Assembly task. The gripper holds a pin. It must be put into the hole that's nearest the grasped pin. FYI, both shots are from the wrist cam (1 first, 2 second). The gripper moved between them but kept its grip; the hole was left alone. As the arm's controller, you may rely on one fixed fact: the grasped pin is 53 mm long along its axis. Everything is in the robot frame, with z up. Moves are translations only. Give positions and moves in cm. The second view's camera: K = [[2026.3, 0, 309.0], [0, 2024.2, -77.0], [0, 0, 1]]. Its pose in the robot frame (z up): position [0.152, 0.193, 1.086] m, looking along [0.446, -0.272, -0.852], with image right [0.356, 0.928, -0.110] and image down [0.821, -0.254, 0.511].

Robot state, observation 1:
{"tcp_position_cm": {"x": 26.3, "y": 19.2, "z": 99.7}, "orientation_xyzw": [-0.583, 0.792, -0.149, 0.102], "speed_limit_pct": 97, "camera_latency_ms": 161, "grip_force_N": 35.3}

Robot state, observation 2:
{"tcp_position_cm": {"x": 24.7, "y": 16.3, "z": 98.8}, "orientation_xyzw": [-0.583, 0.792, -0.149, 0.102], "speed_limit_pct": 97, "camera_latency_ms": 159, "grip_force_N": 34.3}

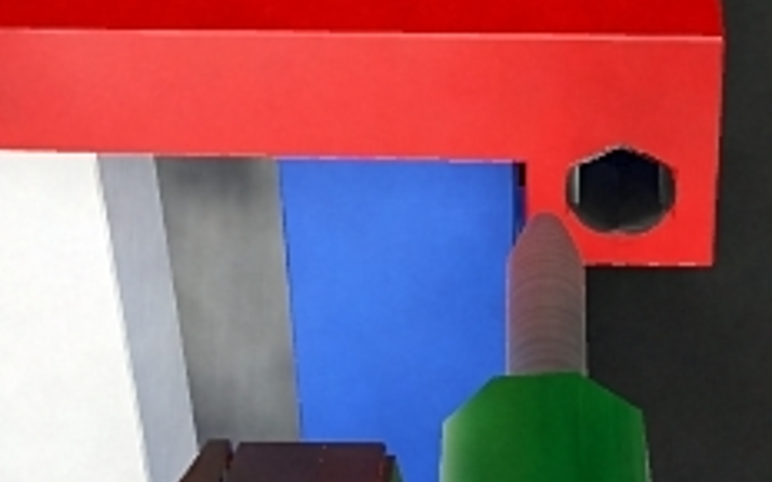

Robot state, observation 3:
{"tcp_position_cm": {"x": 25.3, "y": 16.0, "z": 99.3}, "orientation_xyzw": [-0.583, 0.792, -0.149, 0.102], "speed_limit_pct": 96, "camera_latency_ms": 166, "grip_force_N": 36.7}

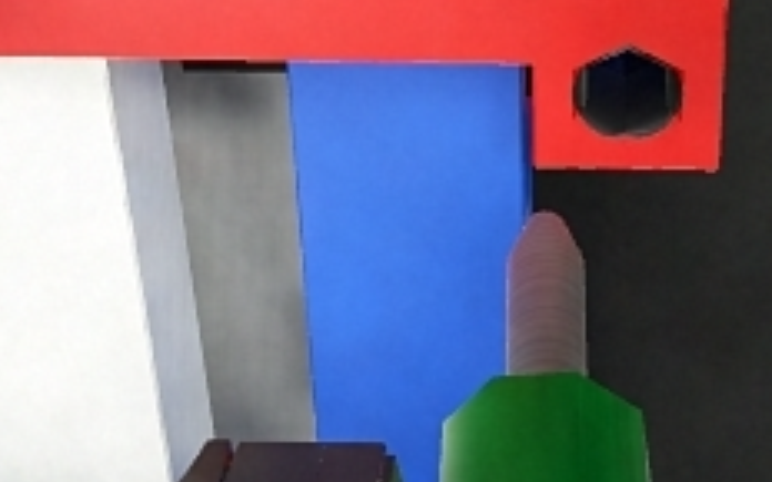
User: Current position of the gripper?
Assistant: {"x": 25.3, "y": 16.0, "z": 99.3}
